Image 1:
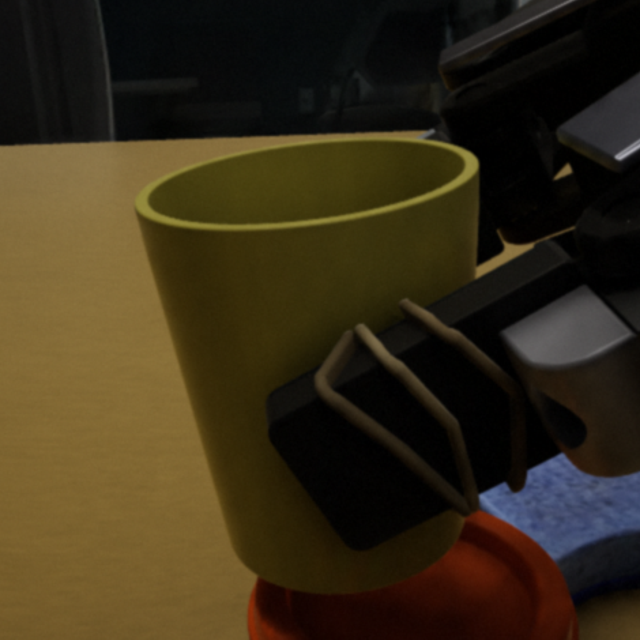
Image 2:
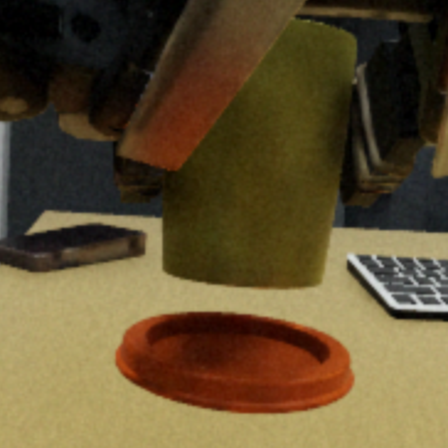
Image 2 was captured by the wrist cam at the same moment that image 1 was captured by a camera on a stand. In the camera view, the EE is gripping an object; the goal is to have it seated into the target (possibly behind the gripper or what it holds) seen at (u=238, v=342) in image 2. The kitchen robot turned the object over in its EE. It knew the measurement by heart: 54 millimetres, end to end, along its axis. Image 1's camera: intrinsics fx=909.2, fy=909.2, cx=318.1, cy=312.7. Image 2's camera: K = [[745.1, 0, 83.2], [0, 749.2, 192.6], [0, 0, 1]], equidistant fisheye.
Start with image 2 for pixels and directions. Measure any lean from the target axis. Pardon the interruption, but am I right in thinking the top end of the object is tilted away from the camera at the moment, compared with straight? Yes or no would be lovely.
Yes
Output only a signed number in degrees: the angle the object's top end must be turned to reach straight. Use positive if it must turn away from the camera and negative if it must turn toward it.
-5
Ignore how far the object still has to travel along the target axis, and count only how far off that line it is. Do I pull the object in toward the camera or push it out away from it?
Pull it in toward the camera, 10.0 mm.
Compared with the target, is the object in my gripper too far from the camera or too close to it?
It's too far from the camera.
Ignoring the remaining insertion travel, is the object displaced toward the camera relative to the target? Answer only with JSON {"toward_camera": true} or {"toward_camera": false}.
{"toward_camera": false}
